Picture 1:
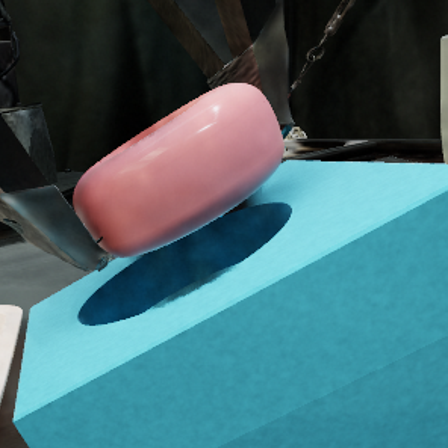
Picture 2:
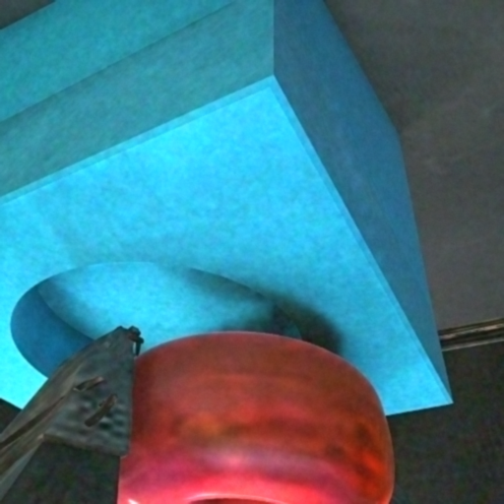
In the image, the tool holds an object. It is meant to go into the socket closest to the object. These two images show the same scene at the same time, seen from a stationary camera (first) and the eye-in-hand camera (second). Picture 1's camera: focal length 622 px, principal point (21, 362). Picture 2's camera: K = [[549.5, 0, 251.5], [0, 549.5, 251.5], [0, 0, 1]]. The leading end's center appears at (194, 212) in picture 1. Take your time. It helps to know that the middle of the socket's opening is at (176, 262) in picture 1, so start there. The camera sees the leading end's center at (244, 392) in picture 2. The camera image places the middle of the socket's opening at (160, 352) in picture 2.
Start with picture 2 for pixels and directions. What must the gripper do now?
Shift the object 19 mm to the left and 2 mm toward the viewer. Then slide it straight in.
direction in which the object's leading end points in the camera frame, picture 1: [0.54, 0.81, 0.24]
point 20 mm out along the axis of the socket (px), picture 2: (146, 443)
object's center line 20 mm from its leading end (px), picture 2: (239, 488)
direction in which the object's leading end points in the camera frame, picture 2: [0.04, -0.74, 0.67]
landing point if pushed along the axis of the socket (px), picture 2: (245, 363)
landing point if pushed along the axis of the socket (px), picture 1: (205, 233)

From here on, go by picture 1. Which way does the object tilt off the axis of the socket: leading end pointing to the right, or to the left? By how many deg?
right, 1.5°
